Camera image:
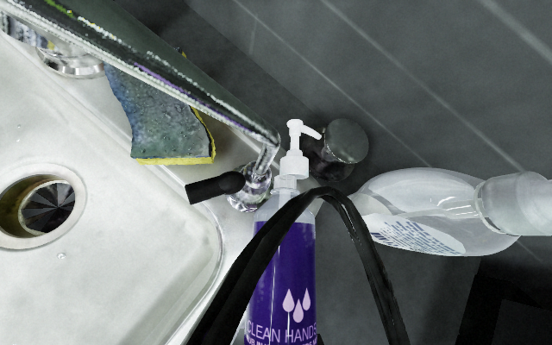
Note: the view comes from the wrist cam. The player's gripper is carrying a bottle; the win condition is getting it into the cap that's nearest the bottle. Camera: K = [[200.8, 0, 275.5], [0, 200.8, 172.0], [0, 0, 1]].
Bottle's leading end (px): (285, 177)
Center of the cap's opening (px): (294, 176)
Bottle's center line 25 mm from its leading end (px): (284, 207)
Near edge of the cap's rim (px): (294, 174)
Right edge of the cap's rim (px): (305, 176)
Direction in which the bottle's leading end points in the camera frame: [0.05, -0.95, 0.32]
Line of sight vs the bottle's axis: 73°
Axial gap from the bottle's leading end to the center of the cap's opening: 2.1 mm
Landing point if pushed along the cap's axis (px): (285, 175)
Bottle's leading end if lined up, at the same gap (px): (294, 179)
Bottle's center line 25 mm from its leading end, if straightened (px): (284, 208)

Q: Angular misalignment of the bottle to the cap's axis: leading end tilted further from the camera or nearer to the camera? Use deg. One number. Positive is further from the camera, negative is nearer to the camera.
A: 6

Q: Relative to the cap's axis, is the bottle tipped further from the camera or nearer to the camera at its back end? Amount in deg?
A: 6° nearer

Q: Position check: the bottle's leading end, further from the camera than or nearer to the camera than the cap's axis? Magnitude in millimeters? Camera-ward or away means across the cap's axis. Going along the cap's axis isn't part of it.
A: Unclear from this view: somewhere between 13.0 mm nearer and 5.0 mm further. A closer look or another angle would help.
